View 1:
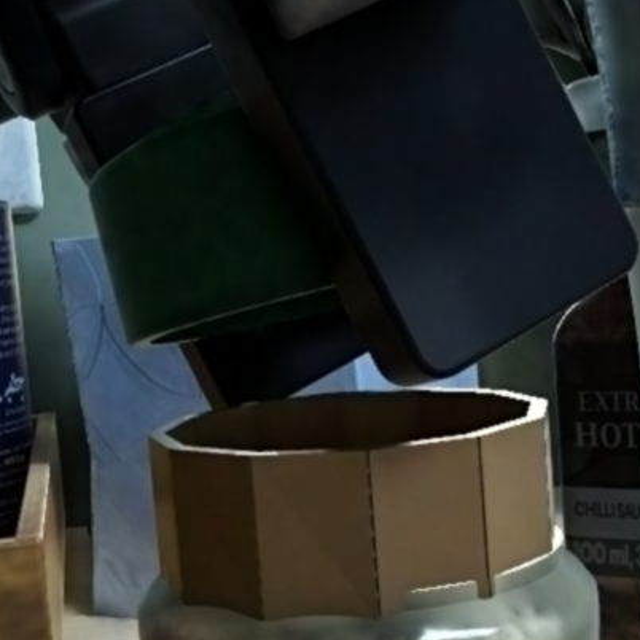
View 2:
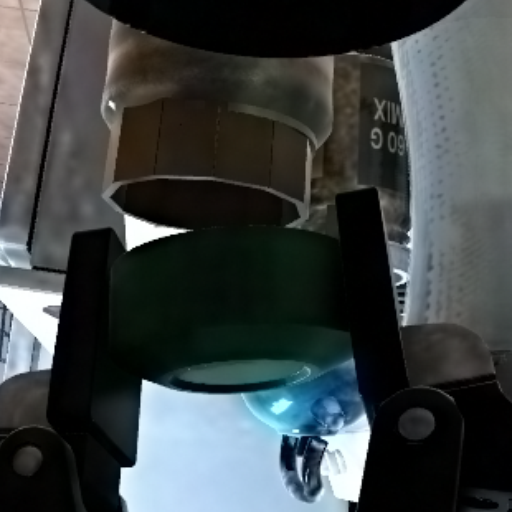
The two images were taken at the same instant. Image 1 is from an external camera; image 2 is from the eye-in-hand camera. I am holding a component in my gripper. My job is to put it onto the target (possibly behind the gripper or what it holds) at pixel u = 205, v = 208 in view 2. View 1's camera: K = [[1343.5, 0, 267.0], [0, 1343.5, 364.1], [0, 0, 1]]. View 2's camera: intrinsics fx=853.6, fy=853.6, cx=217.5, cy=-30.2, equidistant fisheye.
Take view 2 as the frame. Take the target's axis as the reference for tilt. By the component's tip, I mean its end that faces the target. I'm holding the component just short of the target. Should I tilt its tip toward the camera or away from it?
Toward the camera.
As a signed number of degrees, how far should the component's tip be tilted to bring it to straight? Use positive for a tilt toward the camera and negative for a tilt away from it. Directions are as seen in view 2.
+8°
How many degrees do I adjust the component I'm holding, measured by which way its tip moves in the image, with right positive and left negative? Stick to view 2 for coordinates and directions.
8°
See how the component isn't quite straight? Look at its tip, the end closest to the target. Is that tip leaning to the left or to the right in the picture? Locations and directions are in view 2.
Left
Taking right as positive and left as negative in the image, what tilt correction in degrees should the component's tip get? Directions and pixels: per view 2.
8°
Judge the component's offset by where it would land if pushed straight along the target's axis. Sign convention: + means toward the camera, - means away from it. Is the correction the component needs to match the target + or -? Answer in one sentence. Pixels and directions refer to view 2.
The correction is +.
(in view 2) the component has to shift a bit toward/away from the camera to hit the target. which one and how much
toward, 1 mm
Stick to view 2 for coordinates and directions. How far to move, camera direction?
1 mm toward the camera.
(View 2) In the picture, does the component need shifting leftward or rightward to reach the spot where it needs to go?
It needs shifting leftward.
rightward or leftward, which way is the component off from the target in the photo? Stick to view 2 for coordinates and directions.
rightward
